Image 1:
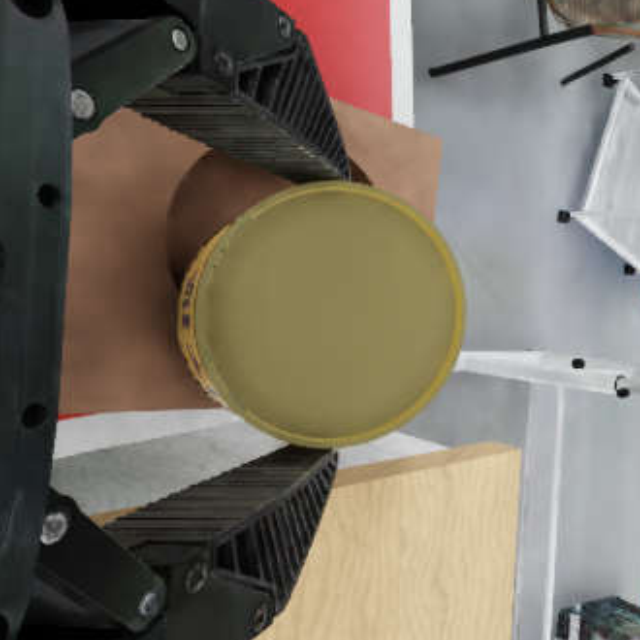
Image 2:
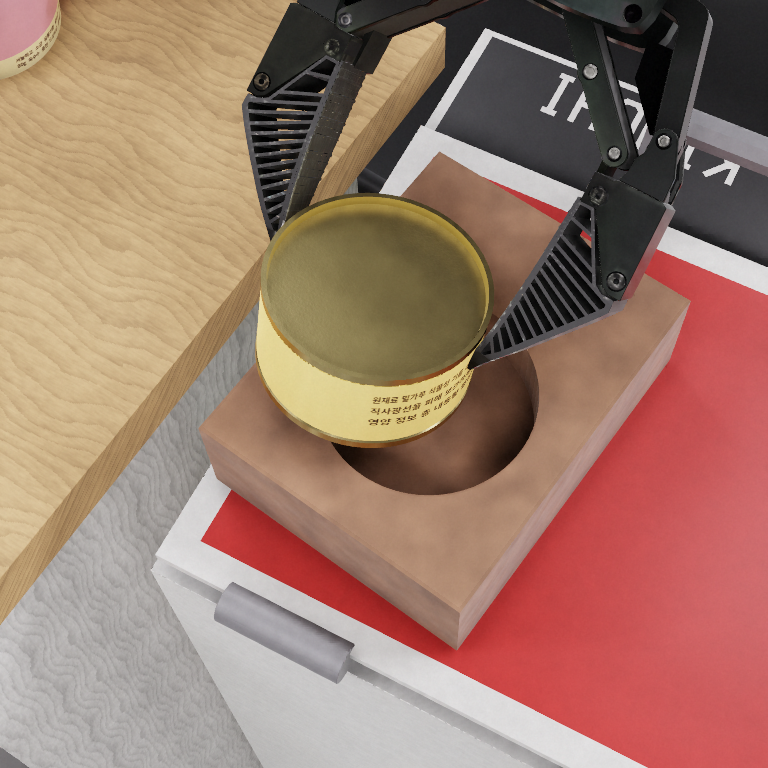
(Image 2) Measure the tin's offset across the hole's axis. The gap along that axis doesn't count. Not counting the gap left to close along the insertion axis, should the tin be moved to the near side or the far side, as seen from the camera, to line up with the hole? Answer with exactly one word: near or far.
near
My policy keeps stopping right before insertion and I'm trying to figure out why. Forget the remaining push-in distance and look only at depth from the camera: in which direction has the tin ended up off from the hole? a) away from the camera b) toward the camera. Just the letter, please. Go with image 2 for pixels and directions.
a
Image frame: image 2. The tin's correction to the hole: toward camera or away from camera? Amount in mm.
Toward camera, 11 mm.
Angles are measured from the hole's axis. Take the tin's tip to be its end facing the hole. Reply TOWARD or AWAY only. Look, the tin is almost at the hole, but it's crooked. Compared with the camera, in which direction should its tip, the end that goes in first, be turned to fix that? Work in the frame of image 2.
AWAY
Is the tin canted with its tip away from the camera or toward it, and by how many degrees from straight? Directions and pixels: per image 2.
Tip toward the camera, 7°
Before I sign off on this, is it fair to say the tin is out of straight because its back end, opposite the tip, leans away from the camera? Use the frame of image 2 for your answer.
Yes
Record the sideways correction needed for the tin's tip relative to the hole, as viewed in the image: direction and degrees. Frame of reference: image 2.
Right, 9°
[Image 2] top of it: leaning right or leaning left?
right
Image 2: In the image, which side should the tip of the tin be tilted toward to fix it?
Right
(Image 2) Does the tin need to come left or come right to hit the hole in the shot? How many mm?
Right, 21 mm
